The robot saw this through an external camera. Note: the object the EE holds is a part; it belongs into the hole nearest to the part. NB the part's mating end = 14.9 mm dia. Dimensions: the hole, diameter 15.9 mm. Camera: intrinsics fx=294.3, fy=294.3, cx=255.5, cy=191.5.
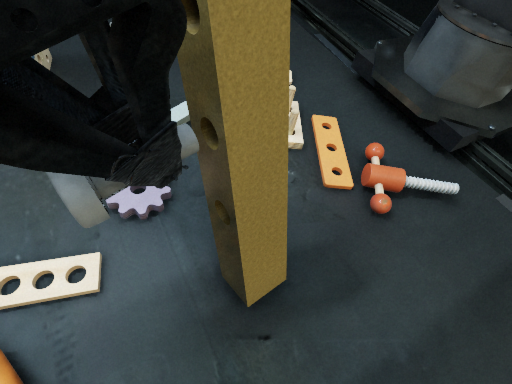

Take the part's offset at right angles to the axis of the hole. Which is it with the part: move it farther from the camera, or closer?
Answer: Move it closer to the camera, 1.8 mm.
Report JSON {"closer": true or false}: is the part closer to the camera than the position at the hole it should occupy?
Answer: {"closer": false}
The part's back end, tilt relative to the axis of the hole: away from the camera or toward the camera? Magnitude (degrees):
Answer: 2° away
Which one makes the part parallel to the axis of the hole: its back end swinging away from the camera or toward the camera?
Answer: toward
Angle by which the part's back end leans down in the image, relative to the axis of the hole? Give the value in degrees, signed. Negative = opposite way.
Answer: 3
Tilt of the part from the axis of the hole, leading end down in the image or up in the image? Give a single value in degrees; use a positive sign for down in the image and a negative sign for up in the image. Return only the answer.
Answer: -3
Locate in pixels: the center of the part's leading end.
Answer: (191, 137)
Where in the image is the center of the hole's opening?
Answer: (209, 133)
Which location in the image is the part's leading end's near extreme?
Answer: (196, 135)
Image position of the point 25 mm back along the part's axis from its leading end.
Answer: (139, 160)
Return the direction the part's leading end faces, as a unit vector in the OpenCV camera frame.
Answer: [0.79, -0.46, 0.40]
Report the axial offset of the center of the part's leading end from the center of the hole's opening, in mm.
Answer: 8.0
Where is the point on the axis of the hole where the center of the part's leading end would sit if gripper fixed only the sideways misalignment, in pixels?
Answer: (193, 139)
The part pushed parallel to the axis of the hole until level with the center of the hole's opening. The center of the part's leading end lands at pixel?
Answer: (206, 131)
